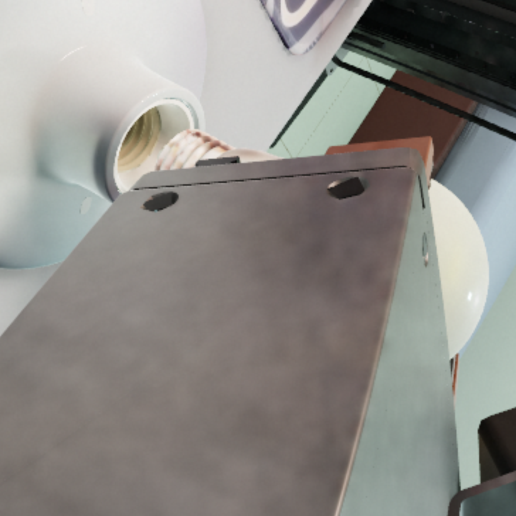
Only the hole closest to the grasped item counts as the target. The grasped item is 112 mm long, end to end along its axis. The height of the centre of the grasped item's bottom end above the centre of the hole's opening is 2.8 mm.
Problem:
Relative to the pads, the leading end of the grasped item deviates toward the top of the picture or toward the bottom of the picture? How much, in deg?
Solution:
Up, 20°
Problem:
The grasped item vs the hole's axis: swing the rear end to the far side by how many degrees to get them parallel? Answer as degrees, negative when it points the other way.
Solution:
-1
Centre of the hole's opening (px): (158, 152)
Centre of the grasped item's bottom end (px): (164, 155)
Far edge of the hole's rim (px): (187, 168)
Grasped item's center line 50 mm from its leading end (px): (285, 224)
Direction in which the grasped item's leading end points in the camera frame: [-0.74, -0.40, 0.55]
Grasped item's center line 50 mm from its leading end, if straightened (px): (284, 223)
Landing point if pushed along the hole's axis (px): (158, 152)
